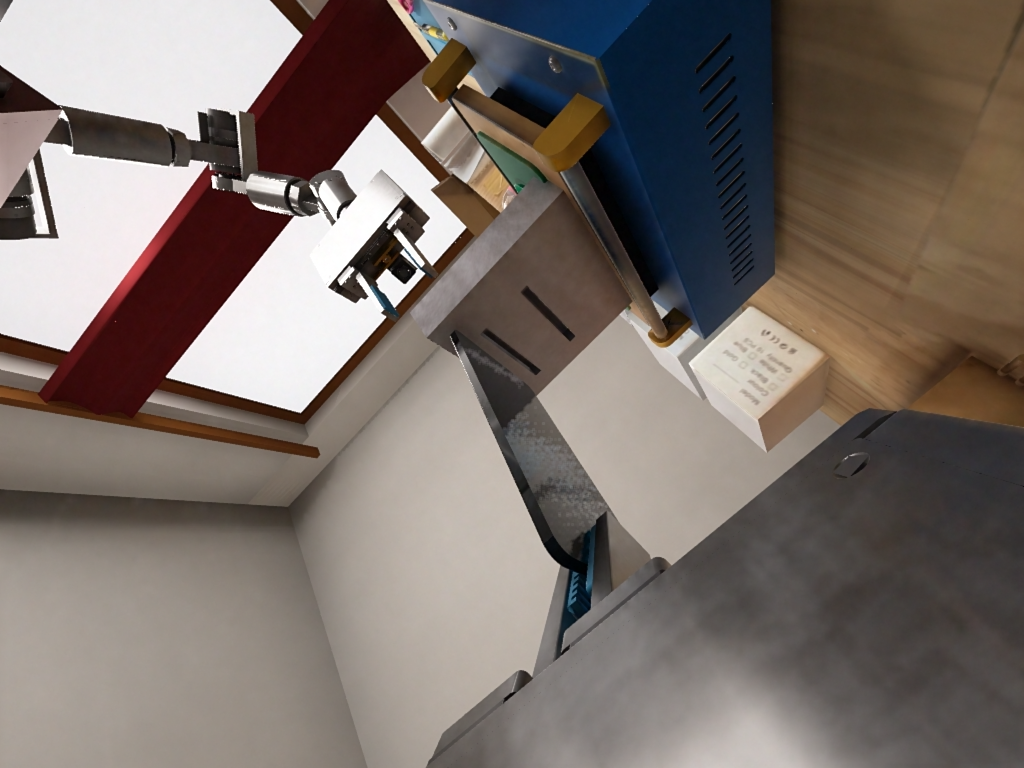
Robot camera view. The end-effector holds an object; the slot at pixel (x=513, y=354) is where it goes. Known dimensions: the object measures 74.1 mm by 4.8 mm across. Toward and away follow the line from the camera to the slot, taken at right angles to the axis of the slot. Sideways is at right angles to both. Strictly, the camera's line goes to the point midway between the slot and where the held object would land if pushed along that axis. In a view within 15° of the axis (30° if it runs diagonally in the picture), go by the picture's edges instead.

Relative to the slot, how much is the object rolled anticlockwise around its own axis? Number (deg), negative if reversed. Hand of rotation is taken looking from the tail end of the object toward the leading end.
1
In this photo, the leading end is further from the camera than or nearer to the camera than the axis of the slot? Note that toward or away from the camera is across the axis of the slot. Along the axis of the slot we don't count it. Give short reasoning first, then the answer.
Leading end at (491, 361), slot at (513, 354)
Gap along the axis ≈ 12.8 mm
Pushed straight in, it lands at (483, 350)
Its miss has a component of 22.4 px nearer to the camera
Scale that way ≈ 0.96 px/mm
Offset = 22.4 / 0.96 = 23.3 mm
Answer: Nearer
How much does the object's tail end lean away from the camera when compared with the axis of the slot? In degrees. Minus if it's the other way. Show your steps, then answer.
Leading end at (491, 361)
50 mm back along its center line: (516, 404)
If it were straight, that would be at (532, 413)
The difference has a component of 14.0 px nearer to the camera
At about 0.97 px/mm, that's 14.0 / 0.97 = 14.4 mm
Its tail end leans asin(14.4 / 50) = 17° that way, so its leading end points further from the camera
Answer: -17
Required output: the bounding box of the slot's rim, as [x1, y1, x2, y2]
[480, 327, 541, 375]
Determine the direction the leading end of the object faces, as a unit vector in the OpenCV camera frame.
[-0.31, -0.51, 0.80]
